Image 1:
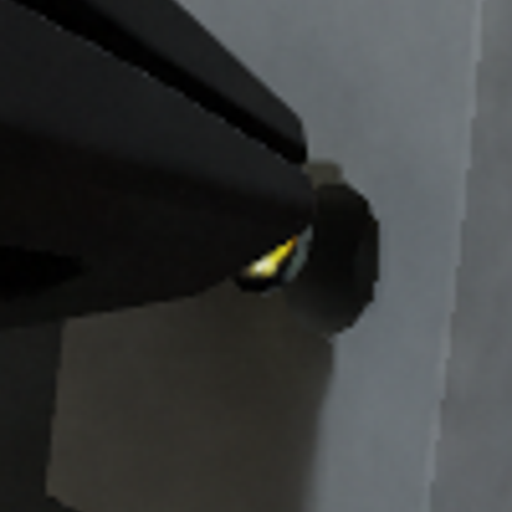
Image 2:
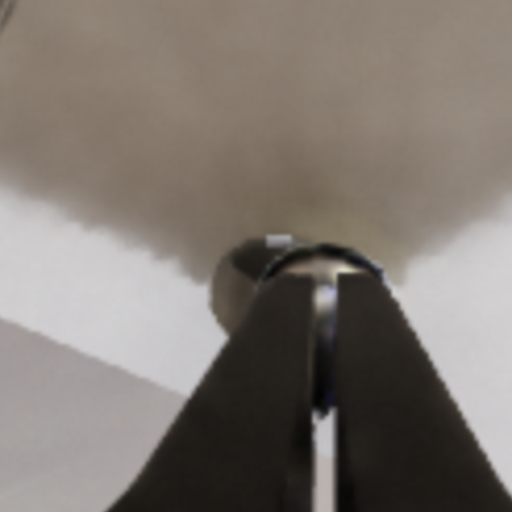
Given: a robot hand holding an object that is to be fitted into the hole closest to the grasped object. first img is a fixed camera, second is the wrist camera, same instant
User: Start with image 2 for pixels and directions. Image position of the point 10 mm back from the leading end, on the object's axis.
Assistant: (318, 386)

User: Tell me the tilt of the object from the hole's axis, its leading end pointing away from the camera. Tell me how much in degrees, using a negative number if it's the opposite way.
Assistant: +1

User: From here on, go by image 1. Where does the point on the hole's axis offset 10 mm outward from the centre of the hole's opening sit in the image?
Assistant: (213, 247)

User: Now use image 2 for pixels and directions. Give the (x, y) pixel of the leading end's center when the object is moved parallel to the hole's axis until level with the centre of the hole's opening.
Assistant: (327, 274)

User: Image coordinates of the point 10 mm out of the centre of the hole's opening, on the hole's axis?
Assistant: (272, 393)

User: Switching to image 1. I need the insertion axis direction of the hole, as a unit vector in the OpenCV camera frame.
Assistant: [0.80, 0.17, 0.57]

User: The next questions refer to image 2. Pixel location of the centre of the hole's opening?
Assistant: (282, 297)

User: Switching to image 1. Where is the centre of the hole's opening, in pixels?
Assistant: (327, 258)

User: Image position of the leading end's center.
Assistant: (279, 226)

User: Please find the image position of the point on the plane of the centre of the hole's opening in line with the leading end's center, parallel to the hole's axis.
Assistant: (299, 228)

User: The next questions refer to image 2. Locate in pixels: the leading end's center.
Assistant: (326, 291)

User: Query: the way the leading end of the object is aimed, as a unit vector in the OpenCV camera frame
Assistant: [0.08, -0.40, 0.91]

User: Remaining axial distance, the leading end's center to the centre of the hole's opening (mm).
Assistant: 1.9 mm

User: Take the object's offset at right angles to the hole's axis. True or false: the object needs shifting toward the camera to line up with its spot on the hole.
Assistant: False
